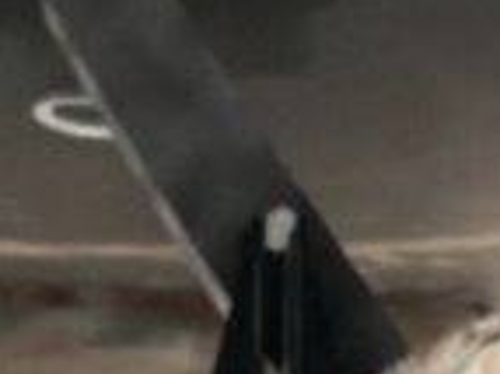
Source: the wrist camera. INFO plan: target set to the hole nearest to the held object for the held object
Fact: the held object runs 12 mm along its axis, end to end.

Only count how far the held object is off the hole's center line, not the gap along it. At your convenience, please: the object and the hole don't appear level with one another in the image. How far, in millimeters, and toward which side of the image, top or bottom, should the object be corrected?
Toward the bottom, 1.1 mm
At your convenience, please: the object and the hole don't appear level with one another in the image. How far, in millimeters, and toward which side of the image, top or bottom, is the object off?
Toward the top, 1.1 mm
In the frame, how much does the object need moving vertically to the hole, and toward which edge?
1.1 mm, toward the bottom edge
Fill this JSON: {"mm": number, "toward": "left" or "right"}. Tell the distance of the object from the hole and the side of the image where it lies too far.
{"mm": 2.5, "toward": "right"}
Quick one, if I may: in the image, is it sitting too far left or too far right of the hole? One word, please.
right
